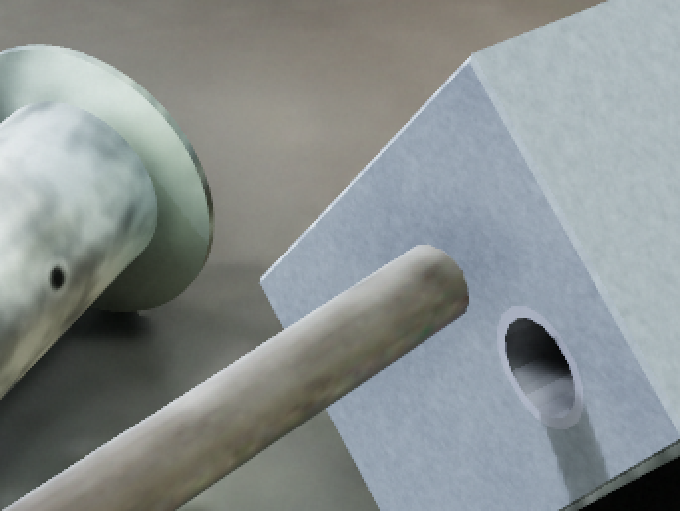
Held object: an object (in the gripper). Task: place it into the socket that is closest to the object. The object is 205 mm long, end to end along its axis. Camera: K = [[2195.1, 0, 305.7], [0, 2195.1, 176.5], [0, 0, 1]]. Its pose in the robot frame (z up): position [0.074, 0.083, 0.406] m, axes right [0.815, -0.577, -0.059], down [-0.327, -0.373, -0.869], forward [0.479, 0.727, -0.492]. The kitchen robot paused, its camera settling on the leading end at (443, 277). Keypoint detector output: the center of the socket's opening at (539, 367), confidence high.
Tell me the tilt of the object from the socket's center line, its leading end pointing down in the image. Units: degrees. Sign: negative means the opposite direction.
-9
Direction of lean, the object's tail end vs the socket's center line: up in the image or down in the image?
down
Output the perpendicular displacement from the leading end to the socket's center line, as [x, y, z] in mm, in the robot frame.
[0.0, -3.9, -10.6]
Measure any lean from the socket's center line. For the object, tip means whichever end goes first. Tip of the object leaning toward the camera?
No
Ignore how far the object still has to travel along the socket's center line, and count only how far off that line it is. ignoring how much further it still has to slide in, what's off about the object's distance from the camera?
it's too close
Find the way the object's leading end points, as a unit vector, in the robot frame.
[0.98, 0.18, 0.04]
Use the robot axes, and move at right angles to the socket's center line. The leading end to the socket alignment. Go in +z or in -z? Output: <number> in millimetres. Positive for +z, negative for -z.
-10.6
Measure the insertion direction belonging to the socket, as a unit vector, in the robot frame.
[1.00, 0.00, 0.00]
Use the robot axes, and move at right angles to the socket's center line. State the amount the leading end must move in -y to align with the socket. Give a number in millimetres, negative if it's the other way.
3.9
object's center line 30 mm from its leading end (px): (191, 451)
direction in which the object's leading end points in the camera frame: [0.69, -0.43, 0.58]
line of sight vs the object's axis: 53°
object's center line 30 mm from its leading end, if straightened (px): (147, 409)
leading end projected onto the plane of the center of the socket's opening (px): (509, 248)
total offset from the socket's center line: 11.3 mm
